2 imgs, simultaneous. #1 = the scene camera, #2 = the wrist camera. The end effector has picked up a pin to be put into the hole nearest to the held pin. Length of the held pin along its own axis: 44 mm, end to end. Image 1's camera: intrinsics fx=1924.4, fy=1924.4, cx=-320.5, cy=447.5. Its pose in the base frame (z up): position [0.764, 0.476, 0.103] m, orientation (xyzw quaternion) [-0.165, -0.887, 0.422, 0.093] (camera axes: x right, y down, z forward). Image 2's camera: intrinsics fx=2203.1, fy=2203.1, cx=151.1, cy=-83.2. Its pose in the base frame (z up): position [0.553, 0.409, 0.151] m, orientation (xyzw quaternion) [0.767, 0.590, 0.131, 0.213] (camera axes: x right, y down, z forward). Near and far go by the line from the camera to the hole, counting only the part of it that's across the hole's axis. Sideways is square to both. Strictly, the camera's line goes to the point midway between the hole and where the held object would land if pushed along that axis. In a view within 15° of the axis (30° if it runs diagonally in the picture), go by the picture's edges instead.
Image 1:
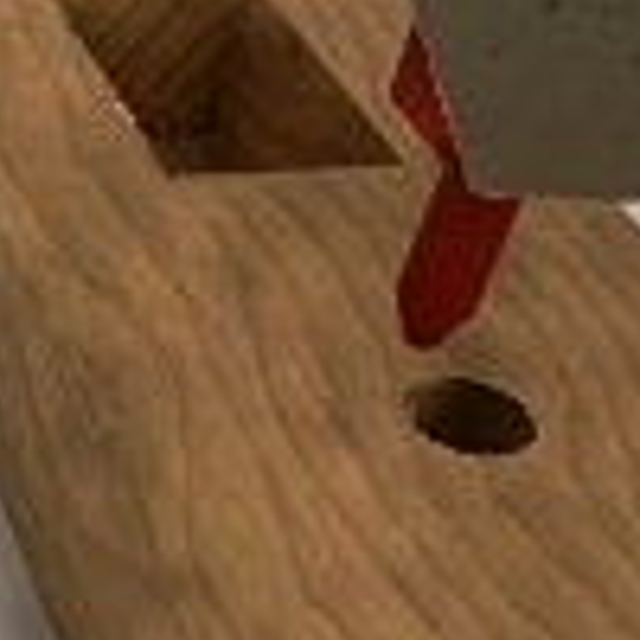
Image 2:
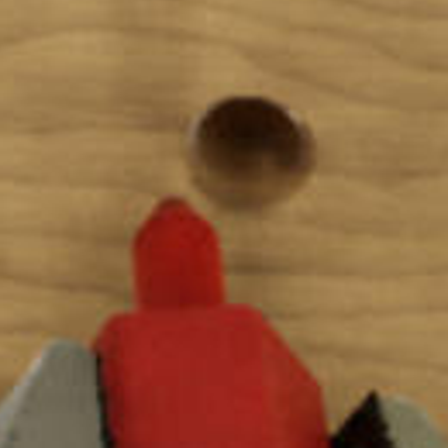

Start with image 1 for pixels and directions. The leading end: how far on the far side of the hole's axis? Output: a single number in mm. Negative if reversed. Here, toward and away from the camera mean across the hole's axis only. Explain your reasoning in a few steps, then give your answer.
Image 1: leading end at [418, 340], hole at [468, 416]
Image 2: leading end at [173, 211], hole at [247, 153]
Let g be the gap along the axis, d the offset away from image 1's camera, and s the offset to the right in image 1
s ≈ -5.8 mm
In image 1 it looks 4.9 mm out along the axis: 0.83 g + 0.56 d + 0.01 s = 4.9
In image 2 it looks 4.7 mm out along the axis: 0.57 g - 0.45 d - 0.68 s = 4.7
Solving: g = 3.8 mm, d = 3.2 mm
Answer: 3.2
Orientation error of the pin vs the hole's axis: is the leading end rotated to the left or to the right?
Left
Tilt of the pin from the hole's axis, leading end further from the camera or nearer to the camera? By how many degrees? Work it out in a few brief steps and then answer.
Leading end at [418, 340]
10 mm back along its center line: [456, 248]
If it were straight, that would be at [451, 242]
The difference has a component of 4.3 px nearer to the camera
At about 6.14 px/mm, that's 4.3 / 6.14 = 0.7 mm
Its rear end leans asin(0.7 / 10) = 4° that way, so its leading end points further from the camera
Answer: Further, 4°
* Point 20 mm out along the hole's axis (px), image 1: [540, 215]
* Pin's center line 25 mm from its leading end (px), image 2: [190, 423]
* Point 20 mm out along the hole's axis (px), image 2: [244, 312]
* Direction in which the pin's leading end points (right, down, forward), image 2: [-0.04, -0.47, 0.88]
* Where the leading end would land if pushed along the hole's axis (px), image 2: [175, 182]
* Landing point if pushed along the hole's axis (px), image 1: [407, 377]
